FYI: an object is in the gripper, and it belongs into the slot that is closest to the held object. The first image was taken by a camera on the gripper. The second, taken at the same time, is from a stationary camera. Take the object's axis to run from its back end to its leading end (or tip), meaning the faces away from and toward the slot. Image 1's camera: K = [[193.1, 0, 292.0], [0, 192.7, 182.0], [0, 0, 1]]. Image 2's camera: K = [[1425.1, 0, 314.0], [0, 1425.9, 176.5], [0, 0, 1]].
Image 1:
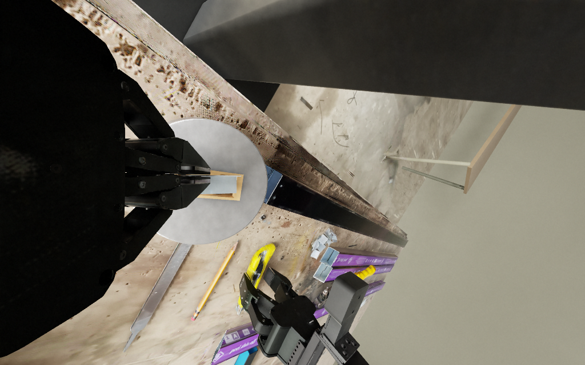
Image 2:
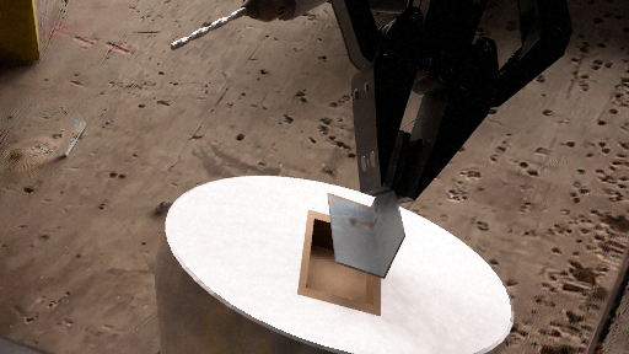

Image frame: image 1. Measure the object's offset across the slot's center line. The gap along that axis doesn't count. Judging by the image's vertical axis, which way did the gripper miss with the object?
Up
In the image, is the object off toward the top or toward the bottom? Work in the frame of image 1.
Top
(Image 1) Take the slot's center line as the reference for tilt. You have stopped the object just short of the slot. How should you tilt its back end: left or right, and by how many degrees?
Left, 3°
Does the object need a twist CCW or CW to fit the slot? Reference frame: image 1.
It needs a 7° twist CW.
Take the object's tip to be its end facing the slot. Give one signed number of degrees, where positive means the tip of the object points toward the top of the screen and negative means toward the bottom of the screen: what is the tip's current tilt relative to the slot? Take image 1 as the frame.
-7
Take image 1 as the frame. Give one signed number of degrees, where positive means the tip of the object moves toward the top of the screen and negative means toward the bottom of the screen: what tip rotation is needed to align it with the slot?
7
